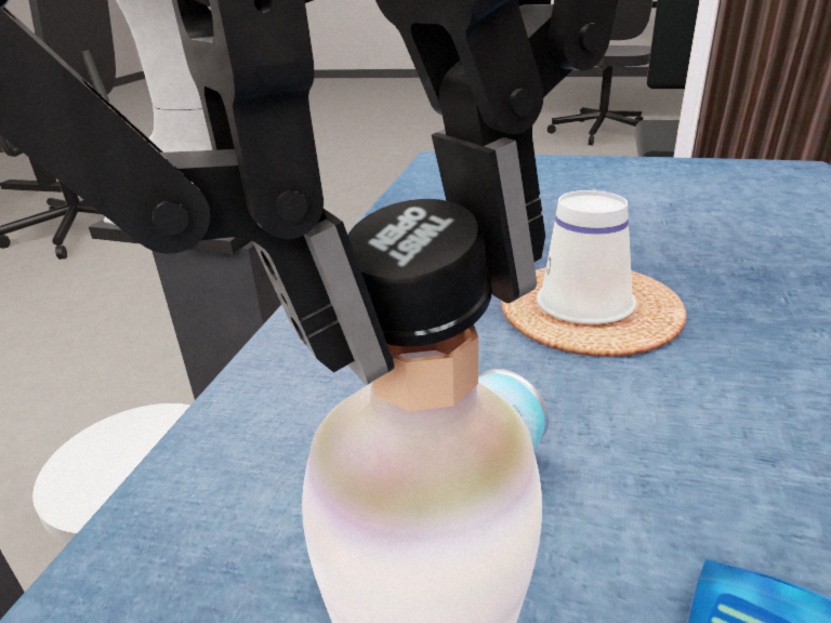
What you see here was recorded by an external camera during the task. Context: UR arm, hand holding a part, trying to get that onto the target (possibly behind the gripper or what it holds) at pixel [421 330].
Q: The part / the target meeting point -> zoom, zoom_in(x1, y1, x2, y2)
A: zoom_in(270, 170, 530, 430)
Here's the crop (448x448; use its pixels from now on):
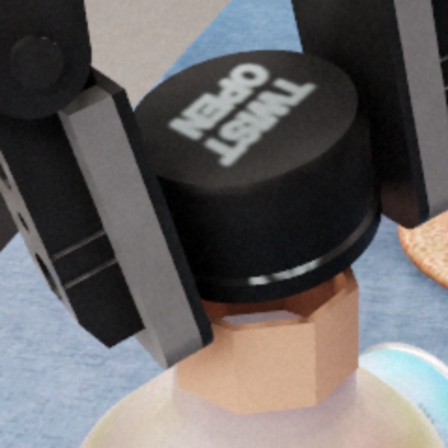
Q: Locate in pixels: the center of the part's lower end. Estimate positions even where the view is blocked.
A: (259, 217)
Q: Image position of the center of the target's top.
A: (261, 276)
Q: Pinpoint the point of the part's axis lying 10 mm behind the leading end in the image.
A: (246, 158)
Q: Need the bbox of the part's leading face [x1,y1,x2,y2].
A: [140, 144, 382, 303]
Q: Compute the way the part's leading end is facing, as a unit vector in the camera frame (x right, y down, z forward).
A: [0.17, 0.74, 0.65]
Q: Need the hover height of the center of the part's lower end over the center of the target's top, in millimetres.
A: 9.3 mm
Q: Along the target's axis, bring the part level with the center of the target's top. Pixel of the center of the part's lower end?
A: (262, 276)
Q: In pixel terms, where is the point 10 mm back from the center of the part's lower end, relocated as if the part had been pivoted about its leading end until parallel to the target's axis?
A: (256, 150)
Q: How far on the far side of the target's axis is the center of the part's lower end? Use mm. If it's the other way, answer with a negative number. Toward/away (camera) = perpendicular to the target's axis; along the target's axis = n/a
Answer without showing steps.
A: 0.0
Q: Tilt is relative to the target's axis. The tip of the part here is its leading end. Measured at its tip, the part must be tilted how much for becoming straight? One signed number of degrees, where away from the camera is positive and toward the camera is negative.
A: -11°
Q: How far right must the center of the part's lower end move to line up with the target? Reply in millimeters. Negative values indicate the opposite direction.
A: -0.2
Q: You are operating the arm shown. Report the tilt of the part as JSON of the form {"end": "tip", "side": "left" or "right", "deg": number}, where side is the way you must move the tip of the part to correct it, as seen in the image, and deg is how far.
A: {"end": "tip", "side": "left", "deg": 7}
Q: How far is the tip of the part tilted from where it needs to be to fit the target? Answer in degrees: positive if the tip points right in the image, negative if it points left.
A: +7°
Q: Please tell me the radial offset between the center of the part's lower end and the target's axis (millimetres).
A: 0.2 mm
